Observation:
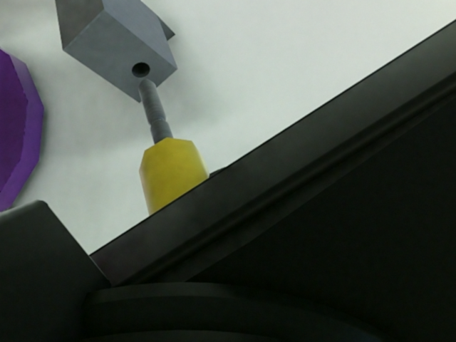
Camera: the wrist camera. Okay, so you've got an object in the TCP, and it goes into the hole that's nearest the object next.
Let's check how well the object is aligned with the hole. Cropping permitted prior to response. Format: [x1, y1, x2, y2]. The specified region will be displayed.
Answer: [60, 0, 250, 190]
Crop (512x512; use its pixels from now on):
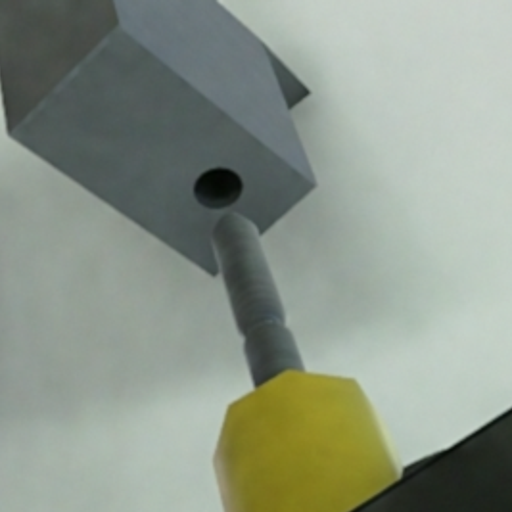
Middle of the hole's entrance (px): (218, 188)
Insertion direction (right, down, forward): [-0.29, -0.71, 0.65]
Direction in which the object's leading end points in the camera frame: [-0.27, -0.60, 0.75]
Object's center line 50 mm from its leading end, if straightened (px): (318, 503)
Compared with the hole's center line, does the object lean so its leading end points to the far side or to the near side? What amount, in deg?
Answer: Far side, 9°
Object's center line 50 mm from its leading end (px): (303, 453)
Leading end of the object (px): (230, 222)
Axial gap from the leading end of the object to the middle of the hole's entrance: 18 mm
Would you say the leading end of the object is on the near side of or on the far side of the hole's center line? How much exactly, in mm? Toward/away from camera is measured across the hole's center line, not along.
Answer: Near side, 8 mm
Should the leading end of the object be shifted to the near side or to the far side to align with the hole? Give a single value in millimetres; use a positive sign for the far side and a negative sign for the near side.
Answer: 8
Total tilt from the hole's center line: 9°
